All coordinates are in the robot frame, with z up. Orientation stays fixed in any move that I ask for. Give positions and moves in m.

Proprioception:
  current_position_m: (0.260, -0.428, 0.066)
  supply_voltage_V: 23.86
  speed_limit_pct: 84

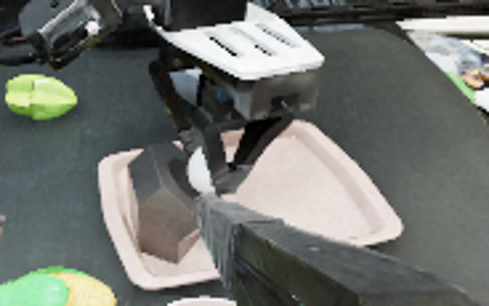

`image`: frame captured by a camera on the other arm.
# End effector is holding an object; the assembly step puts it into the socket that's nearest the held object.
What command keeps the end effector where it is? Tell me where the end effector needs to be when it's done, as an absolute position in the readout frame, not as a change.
(0.260, -0.428, 0.066)
